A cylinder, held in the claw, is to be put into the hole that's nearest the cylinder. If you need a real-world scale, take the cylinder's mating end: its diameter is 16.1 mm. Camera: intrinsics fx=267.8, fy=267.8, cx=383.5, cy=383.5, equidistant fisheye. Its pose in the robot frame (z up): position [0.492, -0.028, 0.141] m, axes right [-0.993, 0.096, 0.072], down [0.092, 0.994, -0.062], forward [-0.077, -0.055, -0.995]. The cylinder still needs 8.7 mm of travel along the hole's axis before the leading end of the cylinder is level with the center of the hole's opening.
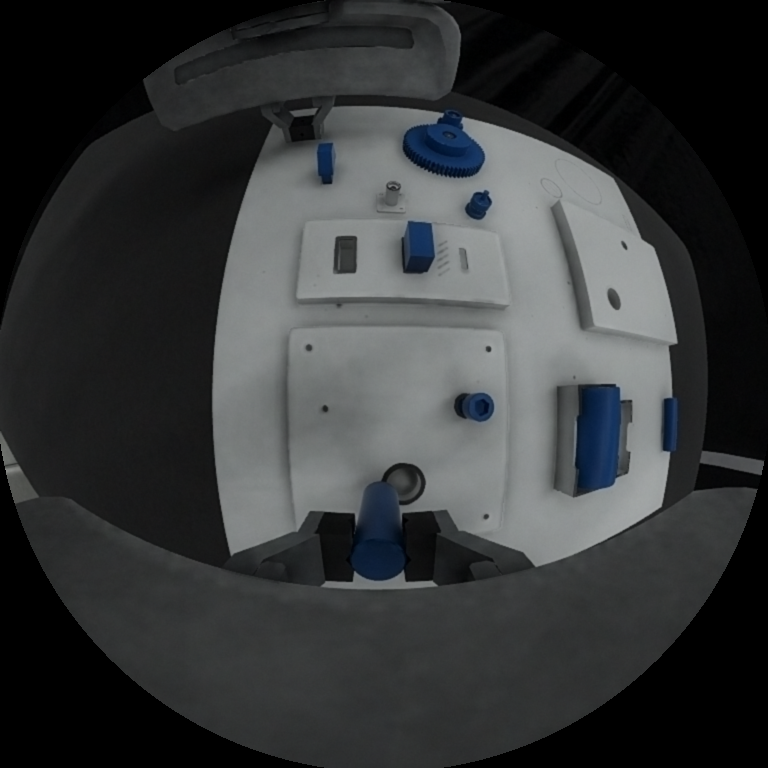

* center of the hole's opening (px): [403, 484]
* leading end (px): [380, 497]
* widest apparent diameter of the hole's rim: 35 px
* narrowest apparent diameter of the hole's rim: 32 px
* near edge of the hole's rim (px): [398, 468]
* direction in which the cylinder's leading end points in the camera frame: [0.00, 0.04, 1.00]
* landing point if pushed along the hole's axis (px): [379, 491]

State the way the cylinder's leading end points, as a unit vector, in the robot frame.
[-0.07, -0.02, -1.00]

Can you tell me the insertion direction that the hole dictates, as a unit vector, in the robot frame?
[0.00, 0.00, -1.00]

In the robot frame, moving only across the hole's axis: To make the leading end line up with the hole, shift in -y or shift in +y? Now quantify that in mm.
-y, 1.8 mm

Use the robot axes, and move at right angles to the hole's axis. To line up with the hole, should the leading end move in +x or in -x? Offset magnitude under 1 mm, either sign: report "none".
-x

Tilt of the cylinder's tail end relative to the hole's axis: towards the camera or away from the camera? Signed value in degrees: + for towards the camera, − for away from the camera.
0

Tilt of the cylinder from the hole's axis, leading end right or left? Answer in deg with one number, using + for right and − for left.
4

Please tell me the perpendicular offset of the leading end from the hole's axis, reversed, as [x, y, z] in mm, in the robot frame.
[-12.1, -1.8, 0.0]
